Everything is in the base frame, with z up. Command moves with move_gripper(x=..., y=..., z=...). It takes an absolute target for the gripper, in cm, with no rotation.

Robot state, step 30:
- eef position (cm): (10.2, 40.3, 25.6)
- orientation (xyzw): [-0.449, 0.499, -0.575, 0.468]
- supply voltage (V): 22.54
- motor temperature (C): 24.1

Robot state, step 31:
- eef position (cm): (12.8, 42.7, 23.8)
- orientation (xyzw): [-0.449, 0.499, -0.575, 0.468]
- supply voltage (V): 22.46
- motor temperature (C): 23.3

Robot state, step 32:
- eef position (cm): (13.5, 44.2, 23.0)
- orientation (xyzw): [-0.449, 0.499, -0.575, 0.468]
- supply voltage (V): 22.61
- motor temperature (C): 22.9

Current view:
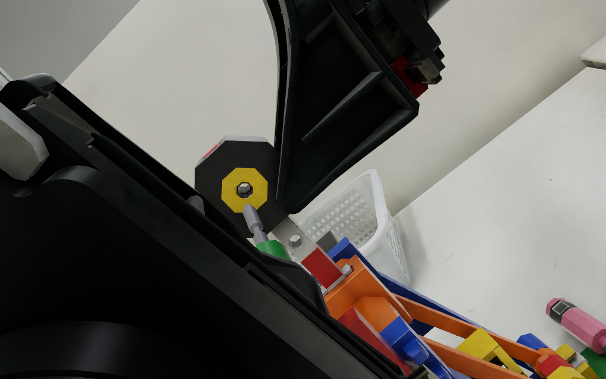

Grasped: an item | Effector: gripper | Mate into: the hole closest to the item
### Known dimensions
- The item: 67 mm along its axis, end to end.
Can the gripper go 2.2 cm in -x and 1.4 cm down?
move_gripper(x=11.3, y=44.2, z=21.6)
